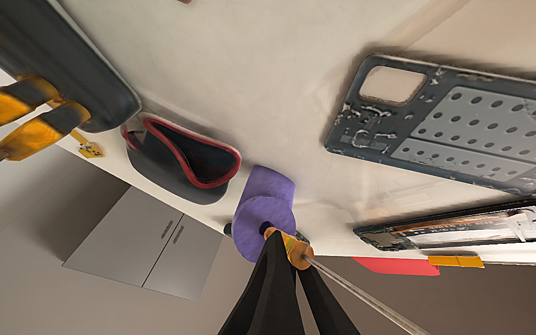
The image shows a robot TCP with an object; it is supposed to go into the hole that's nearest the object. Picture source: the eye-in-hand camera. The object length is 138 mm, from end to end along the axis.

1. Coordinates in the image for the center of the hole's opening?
x=266, y=229
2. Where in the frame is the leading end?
x=270, y=234
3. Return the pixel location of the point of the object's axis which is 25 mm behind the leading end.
x=282, y=242
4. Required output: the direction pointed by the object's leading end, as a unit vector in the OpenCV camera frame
[-0.32, 0.13, 0.94]
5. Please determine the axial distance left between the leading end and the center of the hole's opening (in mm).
1
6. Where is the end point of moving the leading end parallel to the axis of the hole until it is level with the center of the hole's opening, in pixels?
x=269, y=233
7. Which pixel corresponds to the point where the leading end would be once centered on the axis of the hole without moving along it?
x=267, y=229
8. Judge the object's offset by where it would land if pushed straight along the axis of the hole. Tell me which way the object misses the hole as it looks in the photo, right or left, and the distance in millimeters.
Right, 3 millimeters
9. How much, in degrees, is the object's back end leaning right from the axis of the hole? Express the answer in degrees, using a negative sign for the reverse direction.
0
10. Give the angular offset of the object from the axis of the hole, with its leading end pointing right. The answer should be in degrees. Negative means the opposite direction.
0
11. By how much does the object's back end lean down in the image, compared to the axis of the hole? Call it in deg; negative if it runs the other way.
-1
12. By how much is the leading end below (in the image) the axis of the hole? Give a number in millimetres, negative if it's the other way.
4
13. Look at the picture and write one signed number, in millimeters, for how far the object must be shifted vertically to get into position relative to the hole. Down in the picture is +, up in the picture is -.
-4 mm
